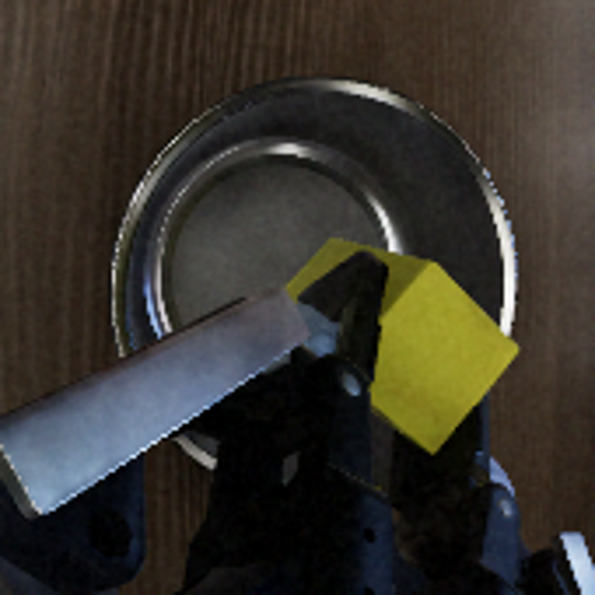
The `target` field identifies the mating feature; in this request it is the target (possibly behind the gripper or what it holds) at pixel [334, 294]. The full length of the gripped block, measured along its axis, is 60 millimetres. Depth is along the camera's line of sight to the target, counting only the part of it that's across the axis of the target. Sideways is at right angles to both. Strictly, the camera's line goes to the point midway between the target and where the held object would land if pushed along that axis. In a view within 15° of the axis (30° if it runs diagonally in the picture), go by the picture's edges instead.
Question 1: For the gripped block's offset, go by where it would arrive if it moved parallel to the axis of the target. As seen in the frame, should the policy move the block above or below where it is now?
Above
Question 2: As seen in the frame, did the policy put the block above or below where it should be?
Below
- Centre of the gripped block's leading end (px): [332, 311]
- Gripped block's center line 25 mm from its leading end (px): [369, 328]
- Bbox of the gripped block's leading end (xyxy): [258, 235, 403, 385]
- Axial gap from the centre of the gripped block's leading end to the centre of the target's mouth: 2 mm
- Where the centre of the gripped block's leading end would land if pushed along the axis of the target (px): [330, 310]
